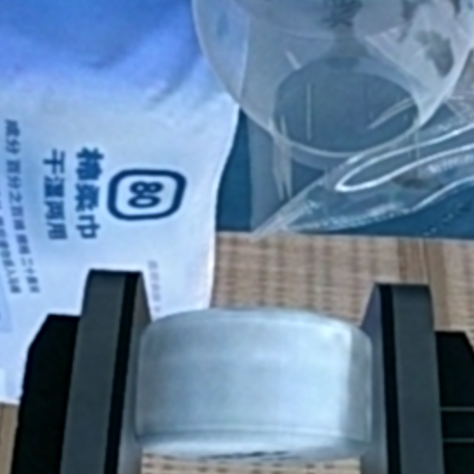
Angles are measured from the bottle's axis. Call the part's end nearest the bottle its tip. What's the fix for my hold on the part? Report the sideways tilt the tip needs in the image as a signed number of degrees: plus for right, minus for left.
-2°
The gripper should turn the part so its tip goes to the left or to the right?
So the tip goes to the left.
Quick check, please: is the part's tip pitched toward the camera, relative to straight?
Yes
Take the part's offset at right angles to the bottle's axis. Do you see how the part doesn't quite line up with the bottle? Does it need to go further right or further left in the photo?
It needs to go further right.
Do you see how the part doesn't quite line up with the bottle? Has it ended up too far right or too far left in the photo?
It's ended up too far left.
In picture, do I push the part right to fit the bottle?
Yes
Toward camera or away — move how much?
10.2 mm away from the camera.
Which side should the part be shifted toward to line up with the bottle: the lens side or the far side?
the far side
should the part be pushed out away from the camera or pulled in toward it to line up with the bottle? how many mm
pushed out away from the camera, 10.2 mm
